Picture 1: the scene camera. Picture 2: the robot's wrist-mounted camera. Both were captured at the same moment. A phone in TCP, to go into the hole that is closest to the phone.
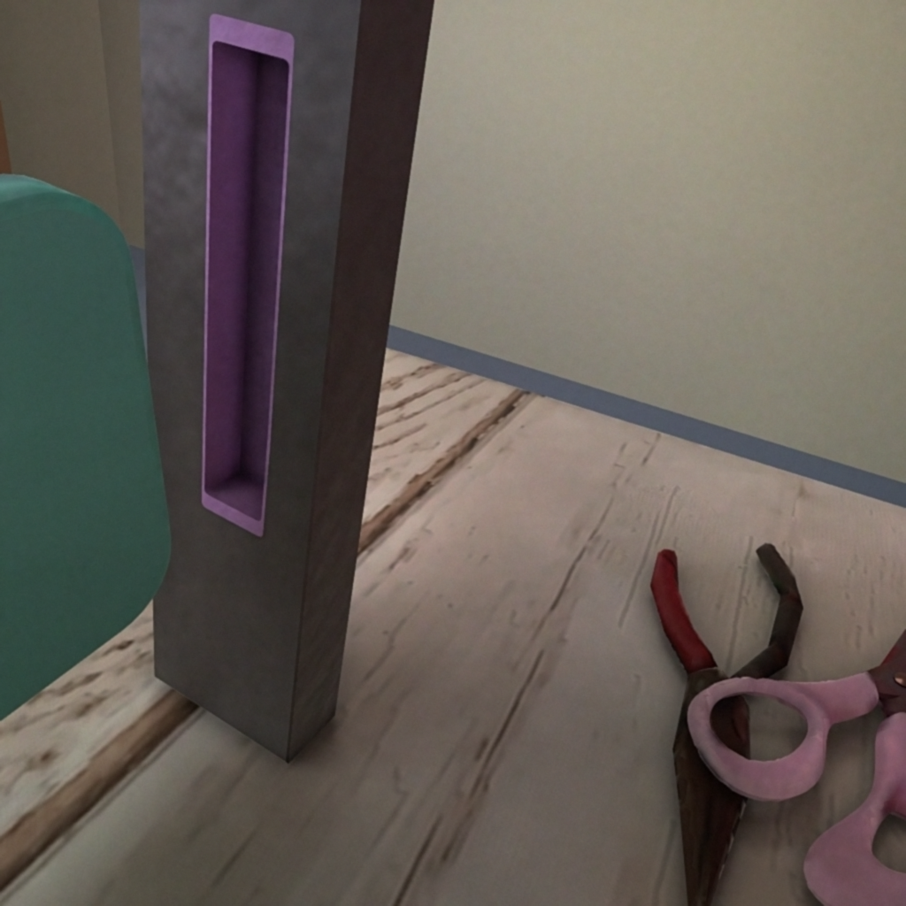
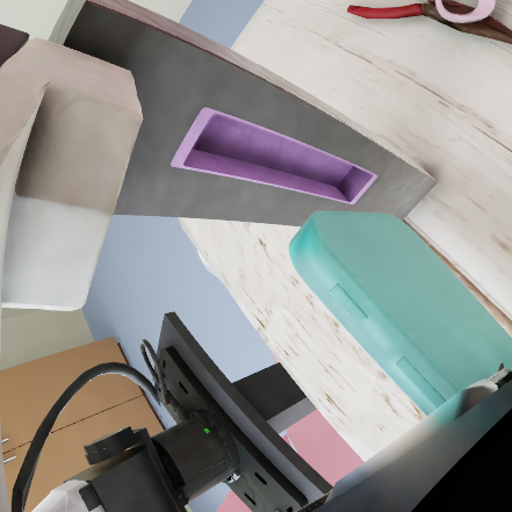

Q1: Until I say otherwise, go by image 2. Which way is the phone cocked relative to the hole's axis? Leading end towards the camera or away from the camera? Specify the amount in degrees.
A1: 7 degrees towards
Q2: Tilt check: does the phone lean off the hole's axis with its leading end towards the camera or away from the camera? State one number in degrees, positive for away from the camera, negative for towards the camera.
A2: -7
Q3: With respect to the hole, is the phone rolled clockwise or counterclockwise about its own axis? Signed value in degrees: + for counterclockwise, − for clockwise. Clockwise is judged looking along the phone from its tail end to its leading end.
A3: 0
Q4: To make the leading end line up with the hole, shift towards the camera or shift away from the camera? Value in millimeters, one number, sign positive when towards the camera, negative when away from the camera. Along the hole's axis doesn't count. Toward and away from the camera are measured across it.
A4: 13.0
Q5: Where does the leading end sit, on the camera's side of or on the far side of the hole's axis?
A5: Far side
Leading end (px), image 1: (135, 406)
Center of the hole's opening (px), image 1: (240, 312)
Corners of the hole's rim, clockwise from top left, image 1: (212, 39), (291, 60), (262, 523), (204, 492)
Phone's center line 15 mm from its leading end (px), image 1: (53, 449)
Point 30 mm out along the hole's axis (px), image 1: (93, 364)
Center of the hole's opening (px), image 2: (301, 168)
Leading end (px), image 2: (351, 222)
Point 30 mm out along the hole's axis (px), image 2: (361, 233)
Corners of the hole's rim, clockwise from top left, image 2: (214, 111), (374, 174), (350, 202), (181, 165)
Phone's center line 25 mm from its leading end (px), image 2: (403, 280)
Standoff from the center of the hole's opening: 19.5 mm
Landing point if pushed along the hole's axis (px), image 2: (316, 184)
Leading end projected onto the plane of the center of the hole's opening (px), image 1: (221, 370)
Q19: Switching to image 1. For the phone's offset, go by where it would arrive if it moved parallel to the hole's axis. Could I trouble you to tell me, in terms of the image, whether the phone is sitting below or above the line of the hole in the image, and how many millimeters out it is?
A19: Below, 8.0 mm
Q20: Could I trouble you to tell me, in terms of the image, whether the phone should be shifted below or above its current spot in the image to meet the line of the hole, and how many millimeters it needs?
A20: Above, 8.0 mm
